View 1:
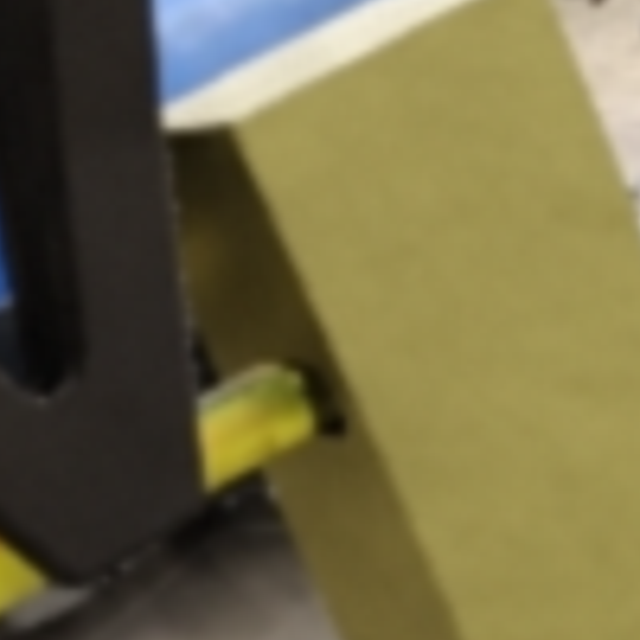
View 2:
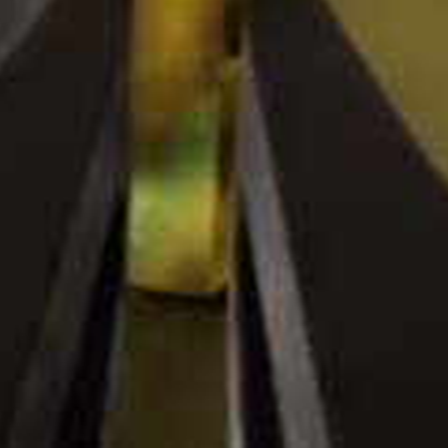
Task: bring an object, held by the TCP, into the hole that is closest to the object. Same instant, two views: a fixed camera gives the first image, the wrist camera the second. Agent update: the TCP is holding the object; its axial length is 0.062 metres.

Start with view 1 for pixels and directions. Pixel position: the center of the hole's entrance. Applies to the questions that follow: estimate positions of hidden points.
(315, 399)

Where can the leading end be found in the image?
(295, 392)

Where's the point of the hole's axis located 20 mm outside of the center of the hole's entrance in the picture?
(128, 511)

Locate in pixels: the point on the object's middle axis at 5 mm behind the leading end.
(248, 419)

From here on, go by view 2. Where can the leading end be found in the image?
(177, 265)

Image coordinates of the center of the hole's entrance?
(199, 266)

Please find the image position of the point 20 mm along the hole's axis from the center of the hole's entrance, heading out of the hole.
(206, 73)

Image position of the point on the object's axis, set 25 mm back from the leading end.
(186, 17)

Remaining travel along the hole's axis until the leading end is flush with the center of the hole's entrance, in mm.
2.0 mm

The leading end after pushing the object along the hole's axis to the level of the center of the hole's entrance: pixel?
(176, 282)

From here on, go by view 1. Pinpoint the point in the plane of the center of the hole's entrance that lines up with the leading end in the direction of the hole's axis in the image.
(313, 381)

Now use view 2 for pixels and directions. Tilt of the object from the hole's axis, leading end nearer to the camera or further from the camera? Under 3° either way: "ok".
ok

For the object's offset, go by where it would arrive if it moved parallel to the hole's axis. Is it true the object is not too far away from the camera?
Yes

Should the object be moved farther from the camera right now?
Yes

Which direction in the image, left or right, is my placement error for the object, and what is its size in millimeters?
Left, 1.6 mm

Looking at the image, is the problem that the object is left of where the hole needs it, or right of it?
It's left of it.

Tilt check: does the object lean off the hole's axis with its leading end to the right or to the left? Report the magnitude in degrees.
0°
